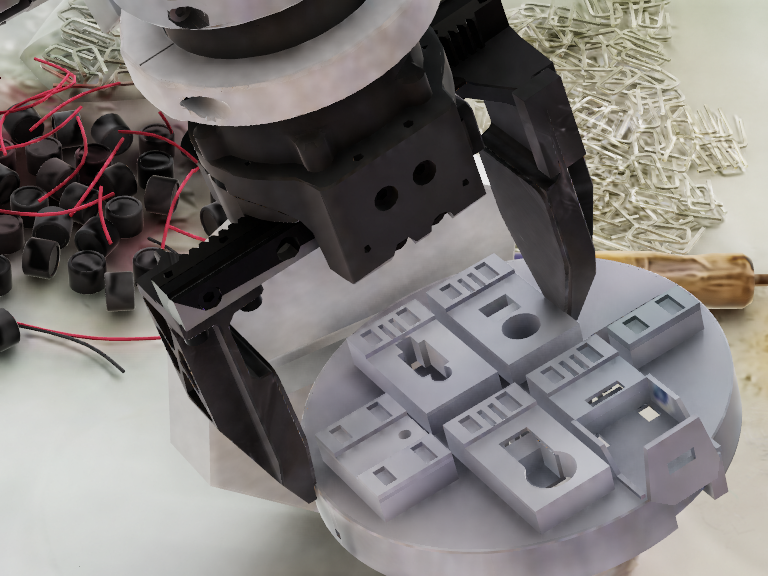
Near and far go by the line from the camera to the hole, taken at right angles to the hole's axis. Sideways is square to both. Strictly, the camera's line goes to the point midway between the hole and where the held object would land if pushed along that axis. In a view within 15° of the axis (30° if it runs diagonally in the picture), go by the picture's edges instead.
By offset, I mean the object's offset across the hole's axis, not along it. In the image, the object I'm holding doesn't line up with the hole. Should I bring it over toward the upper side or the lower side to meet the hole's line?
lower
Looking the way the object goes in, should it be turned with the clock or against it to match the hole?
With it
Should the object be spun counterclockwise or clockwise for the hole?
Clockwise
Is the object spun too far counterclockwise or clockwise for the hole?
Counterclockwise
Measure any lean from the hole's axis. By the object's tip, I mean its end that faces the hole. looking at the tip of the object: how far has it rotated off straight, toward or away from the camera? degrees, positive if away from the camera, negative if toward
+10°
